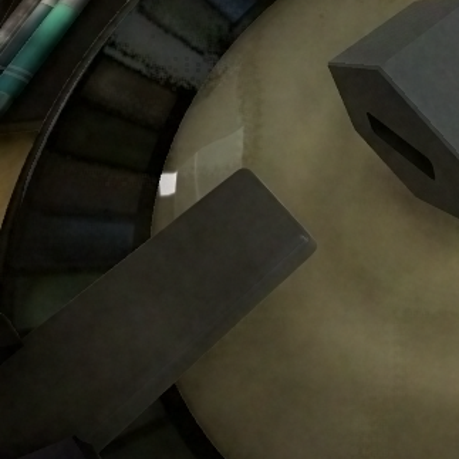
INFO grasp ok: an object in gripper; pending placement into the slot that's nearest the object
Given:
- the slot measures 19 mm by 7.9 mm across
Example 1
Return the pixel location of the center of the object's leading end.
[283, 204]
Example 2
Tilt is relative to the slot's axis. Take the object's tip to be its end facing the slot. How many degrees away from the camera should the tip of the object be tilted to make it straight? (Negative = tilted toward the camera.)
3°
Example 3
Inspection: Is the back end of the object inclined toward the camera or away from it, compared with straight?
The back end is inclined 3° away from the camera.
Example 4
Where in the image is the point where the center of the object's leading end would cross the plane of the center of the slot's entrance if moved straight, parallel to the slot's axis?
[389, 117]
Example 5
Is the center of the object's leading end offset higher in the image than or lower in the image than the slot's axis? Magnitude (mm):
5.5 mm higher
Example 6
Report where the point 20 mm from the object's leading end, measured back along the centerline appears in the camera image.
[171, 299]
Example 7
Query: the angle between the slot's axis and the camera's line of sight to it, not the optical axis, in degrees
73
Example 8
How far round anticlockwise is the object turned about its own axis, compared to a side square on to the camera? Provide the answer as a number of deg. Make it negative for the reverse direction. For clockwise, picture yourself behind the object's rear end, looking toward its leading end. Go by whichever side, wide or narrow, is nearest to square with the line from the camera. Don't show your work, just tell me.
29
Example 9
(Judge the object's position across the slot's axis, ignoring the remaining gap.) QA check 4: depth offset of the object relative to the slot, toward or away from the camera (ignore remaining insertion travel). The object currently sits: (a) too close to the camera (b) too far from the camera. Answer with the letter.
a
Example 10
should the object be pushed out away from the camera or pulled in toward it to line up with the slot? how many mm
pushed out away from the camera, 6.6 mm
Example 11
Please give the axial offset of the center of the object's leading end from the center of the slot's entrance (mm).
23.6
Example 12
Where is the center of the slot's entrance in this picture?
[400, 145]
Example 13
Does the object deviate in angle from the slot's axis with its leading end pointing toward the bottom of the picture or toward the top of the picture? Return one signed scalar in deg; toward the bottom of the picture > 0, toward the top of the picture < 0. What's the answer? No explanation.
-1
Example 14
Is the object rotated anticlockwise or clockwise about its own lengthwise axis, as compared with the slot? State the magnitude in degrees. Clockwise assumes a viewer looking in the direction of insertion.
7° clockwise
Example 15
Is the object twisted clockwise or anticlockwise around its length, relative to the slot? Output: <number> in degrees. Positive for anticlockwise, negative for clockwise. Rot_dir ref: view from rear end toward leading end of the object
-7
